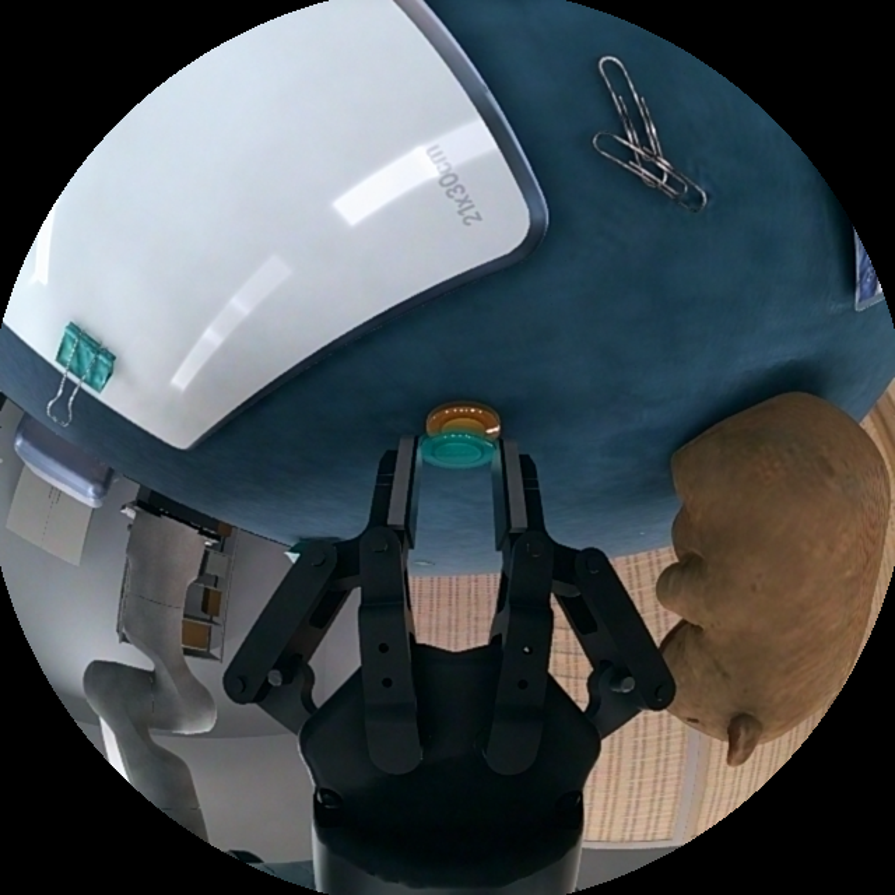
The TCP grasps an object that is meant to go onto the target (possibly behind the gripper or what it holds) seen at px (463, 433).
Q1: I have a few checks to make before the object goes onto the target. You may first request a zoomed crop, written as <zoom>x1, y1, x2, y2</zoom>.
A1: <zoom>380, 360, 540, 520</zoom>
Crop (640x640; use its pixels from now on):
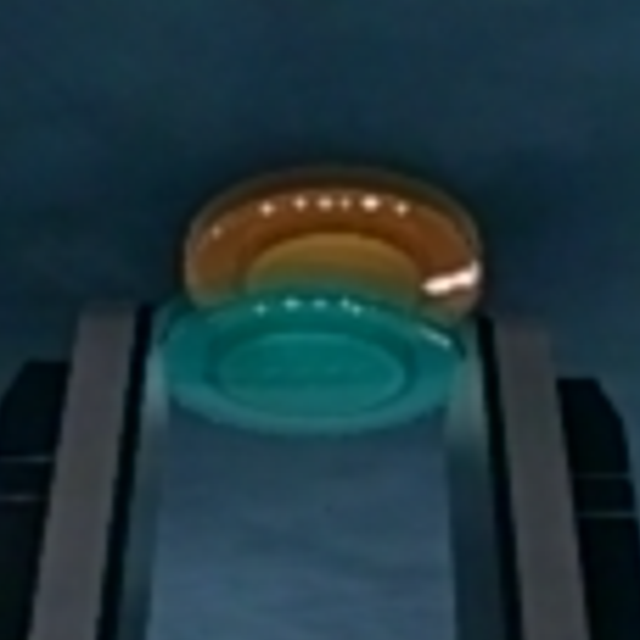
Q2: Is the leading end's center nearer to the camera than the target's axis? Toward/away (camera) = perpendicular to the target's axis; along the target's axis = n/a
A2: Yes
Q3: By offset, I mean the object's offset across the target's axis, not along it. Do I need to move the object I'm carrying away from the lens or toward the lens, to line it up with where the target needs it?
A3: I need to move it away from the lens.
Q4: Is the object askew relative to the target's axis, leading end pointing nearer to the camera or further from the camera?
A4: Nearer
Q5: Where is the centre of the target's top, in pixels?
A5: (332, 293)
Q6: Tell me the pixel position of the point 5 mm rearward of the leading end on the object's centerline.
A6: (310, 372)
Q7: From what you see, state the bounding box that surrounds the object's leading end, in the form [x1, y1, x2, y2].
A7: [158, 248, 465, 390]
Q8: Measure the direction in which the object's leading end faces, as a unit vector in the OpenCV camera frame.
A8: [0.04, -0.89, 0.45]
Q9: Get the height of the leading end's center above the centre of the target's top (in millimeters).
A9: 5.2
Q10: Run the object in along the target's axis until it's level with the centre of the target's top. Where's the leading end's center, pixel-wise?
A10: (312, 282)
